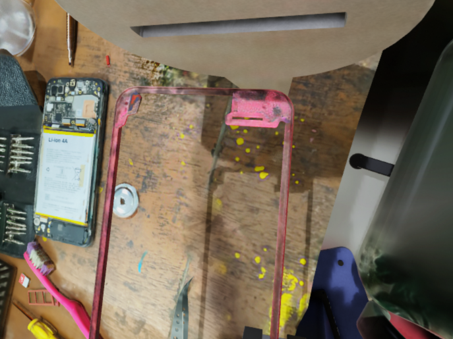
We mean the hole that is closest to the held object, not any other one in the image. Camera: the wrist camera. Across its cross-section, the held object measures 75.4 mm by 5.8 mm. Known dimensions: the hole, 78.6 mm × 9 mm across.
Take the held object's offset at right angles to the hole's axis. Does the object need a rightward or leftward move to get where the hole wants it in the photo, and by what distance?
Rightward, 7 mm
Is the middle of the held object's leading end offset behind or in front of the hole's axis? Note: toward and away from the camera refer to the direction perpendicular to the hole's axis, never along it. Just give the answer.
Behind
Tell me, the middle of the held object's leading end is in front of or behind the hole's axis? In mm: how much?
Behind, 16 mm
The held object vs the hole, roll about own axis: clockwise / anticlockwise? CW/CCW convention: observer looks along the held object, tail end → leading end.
Clockwise
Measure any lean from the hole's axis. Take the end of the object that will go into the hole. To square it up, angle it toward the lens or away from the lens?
Toward the lens
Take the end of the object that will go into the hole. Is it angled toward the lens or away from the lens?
Away from the lens
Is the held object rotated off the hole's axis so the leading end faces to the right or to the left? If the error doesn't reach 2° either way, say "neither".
neither
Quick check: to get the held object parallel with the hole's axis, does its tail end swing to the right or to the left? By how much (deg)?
Left, 1°
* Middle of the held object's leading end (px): x=202, y=88
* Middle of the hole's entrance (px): x=227, y=26
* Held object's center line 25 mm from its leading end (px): x=196, y=148
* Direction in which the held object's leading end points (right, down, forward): [0.09, -0.99, 0.06]
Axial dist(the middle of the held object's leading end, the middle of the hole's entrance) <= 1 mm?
No
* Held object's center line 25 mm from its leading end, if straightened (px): x=195, y=148
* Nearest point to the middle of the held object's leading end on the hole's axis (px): x=221, y=80
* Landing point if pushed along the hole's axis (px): x=207, y=42
